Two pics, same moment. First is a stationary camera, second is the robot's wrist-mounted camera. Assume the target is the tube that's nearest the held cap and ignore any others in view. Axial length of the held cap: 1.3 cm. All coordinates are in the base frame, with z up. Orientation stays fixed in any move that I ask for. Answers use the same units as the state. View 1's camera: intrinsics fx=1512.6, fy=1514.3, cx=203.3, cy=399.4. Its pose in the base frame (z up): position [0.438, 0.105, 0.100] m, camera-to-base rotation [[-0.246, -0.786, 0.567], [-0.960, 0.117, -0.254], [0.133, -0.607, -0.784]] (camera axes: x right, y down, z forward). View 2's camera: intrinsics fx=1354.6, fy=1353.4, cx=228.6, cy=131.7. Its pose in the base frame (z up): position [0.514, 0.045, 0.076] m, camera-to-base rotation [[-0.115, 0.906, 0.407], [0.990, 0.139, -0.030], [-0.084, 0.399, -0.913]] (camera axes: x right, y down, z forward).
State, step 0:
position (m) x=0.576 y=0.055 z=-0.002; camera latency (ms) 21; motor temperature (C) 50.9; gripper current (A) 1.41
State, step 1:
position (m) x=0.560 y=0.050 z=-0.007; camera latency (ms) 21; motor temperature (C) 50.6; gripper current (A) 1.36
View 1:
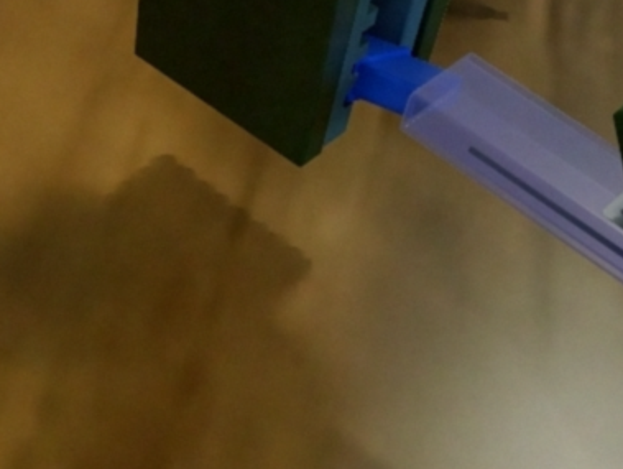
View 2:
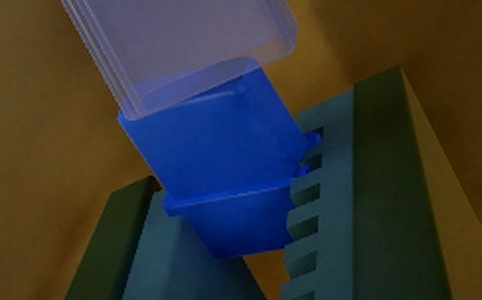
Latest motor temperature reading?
50.6 C
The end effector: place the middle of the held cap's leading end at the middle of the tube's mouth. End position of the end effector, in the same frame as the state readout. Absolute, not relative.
x=0.558 y=0.052 z=-0.004
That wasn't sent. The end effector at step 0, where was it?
x=0.576 y=0.055 z=-0.002
